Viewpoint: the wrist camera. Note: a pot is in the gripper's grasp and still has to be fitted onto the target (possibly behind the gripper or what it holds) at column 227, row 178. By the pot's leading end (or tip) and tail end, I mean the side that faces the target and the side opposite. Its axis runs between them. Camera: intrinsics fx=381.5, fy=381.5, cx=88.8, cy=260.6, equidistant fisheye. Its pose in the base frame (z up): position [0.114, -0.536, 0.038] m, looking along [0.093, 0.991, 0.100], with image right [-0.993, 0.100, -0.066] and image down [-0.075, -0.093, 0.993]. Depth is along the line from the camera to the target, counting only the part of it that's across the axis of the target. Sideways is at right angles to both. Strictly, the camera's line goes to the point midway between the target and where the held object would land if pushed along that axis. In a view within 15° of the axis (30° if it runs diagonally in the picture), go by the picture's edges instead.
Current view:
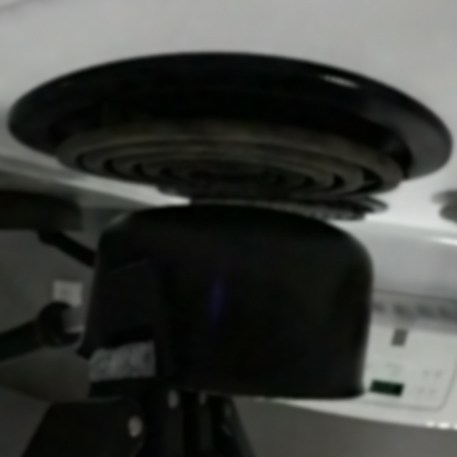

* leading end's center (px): [237, 241]
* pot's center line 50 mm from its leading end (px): [225, 343]
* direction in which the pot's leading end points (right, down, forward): [0.16, -0.98, 0.13]
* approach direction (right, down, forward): [0.07, -0.99, -0.10]
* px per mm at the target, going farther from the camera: 0.3
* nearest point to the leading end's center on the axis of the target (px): [223, 240]
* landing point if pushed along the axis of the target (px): [241, 184]
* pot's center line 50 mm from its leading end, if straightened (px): [226, 339]
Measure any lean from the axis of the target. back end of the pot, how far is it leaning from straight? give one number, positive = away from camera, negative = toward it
-14°
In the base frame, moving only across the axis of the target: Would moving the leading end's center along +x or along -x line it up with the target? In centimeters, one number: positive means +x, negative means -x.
1.1
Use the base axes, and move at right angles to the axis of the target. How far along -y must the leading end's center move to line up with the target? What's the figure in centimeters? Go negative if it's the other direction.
1.4
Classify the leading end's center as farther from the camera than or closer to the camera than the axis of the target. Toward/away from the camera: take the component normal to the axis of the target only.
farther
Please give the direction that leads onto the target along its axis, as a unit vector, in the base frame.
[0.00, 0.00, -1.00]
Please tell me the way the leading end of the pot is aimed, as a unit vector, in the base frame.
[-0.07, 0.23, -0.97]
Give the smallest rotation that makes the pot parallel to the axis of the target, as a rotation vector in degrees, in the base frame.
[-14, -4, 0]
